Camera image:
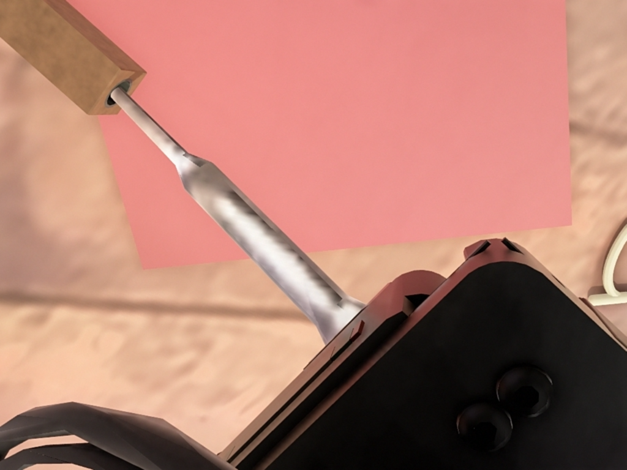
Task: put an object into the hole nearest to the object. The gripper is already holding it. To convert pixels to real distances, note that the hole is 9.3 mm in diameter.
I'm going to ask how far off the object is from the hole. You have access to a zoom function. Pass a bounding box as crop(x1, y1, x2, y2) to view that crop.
crop(30, 40, 170, 180)
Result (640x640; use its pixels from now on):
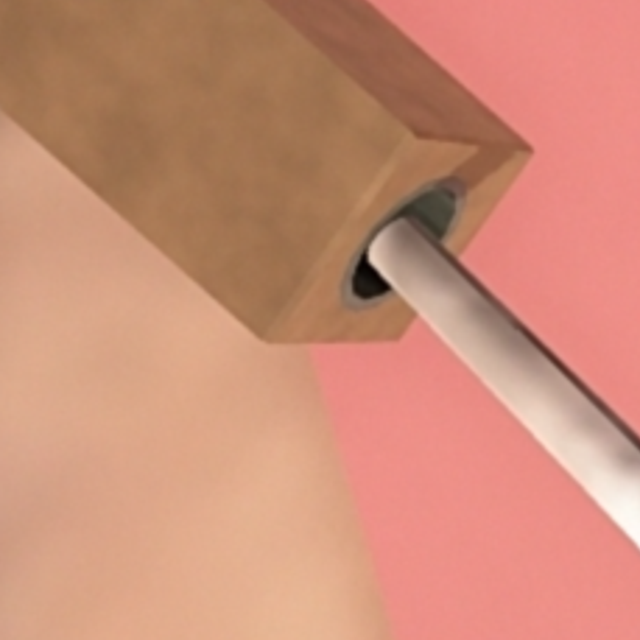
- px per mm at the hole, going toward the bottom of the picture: 15.7
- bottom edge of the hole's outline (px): [355, 297]

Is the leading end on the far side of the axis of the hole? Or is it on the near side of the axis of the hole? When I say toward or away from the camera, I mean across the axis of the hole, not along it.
near side

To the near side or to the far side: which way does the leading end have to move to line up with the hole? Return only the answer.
far side
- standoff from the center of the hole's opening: 0.4 mm
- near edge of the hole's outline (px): [383, 225]
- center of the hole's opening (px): [404, 244]
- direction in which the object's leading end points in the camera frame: [-0.70, -0.70, 0.13]
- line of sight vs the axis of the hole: 69 degrees
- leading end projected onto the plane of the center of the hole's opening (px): [389, 236]
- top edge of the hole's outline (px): [453, 190]

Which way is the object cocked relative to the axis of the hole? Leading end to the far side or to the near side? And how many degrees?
7 degrees to the far side

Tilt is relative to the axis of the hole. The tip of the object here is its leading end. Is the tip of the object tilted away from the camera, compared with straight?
Yes
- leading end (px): [393, 240]
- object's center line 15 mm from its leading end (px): [553, 402]
